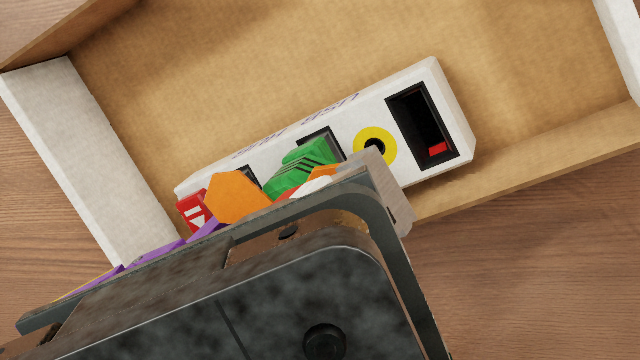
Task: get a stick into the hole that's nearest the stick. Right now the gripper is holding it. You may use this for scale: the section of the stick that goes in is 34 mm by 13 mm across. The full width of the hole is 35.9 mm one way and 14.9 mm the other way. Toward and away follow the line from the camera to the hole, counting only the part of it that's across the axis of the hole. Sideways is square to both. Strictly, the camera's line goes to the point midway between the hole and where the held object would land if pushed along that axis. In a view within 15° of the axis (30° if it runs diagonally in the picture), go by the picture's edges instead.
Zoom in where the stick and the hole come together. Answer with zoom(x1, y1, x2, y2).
zoom(300, 30, 520, 250)
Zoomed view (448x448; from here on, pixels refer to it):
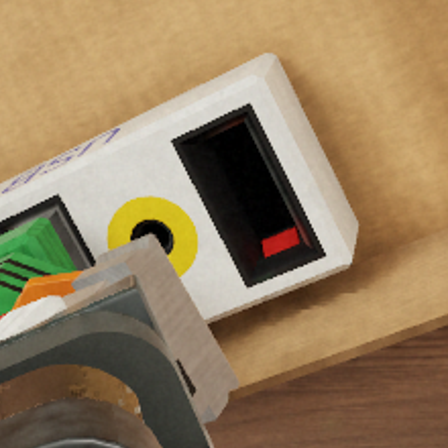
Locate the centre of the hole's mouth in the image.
[248, 198]
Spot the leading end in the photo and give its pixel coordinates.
[173, 315]
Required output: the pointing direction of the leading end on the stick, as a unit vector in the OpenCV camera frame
[0.47, -0.46, 0.75]
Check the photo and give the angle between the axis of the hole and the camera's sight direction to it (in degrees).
19°
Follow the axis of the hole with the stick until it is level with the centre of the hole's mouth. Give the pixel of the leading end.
[235, 191]
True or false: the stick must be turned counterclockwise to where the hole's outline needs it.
False
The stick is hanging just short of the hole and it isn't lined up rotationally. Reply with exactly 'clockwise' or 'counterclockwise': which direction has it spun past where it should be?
counterclockwise
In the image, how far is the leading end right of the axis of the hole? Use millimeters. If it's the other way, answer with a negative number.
-3.7
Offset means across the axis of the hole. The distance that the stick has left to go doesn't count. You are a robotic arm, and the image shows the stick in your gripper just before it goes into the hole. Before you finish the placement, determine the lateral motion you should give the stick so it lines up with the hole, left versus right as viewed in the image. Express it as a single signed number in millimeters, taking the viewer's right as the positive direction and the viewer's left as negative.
+3.7 mm
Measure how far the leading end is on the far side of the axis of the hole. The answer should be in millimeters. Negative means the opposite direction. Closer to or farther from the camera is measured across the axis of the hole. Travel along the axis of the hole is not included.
-0.1
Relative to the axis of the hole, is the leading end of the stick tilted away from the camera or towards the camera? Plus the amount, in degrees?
towards, 11°
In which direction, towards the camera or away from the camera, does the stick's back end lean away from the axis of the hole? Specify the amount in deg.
away, 11°
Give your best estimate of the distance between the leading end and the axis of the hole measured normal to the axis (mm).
3.7 mm
